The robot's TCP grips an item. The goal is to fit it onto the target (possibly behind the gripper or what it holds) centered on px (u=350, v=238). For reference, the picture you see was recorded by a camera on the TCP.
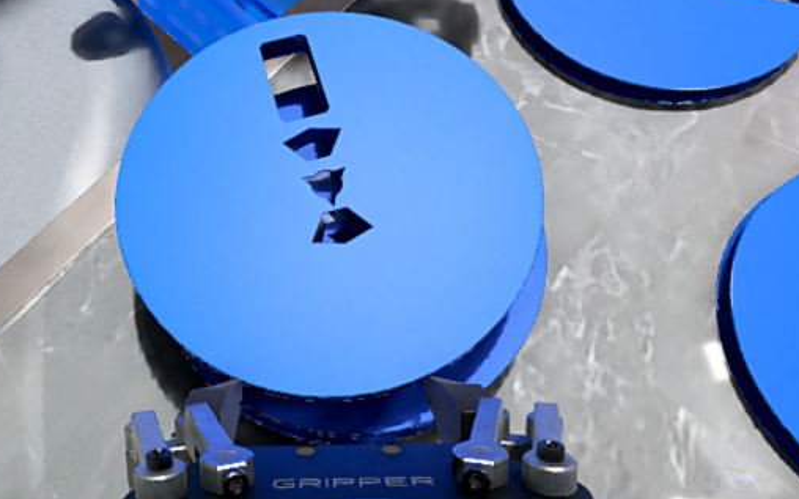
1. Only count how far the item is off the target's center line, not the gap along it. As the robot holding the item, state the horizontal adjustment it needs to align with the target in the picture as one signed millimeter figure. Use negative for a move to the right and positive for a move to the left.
-11.3 mm

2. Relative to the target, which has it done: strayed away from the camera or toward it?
away

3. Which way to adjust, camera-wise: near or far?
Near.

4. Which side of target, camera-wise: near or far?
Far.
